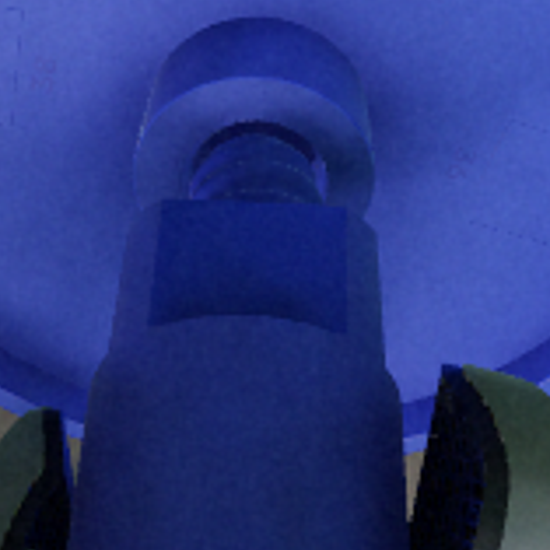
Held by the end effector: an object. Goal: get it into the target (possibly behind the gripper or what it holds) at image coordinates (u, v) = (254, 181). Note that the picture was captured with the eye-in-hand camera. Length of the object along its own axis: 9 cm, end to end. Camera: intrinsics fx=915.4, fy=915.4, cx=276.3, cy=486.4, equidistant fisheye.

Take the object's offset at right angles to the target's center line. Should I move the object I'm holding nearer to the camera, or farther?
I should move it farther.
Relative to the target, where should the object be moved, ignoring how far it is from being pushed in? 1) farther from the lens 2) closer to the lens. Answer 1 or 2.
1
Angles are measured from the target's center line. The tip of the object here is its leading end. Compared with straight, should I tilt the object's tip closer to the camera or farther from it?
Farther from the camera.
